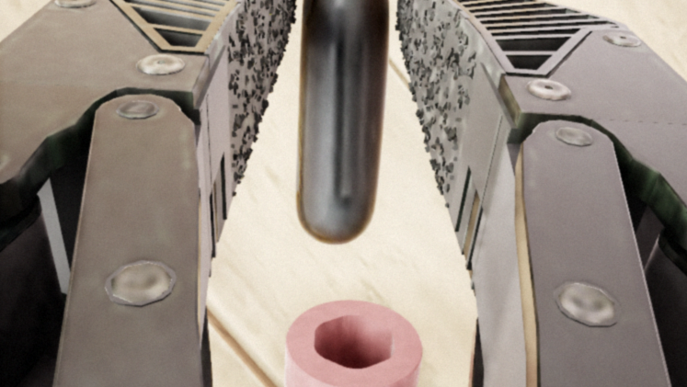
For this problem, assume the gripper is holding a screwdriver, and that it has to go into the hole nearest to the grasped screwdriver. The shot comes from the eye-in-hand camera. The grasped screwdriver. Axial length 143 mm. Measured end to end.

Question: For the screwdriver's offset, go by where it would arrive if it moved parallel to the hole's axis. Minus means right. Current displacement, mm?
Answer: 7.3 mm
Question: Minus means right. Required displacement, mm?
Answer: -7.3 mm
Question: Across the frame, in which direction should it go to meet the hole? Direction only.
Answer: right
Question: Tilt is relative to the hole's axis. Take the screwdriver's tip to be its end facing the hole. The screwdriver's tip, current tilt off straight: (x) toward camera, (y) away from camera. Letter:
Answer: x
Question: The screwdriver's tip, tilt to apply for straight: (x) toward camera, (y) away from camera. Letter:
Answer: y
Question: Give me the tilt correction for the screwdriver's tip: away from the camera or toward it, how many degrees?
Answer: Away from the camera, 9.3°
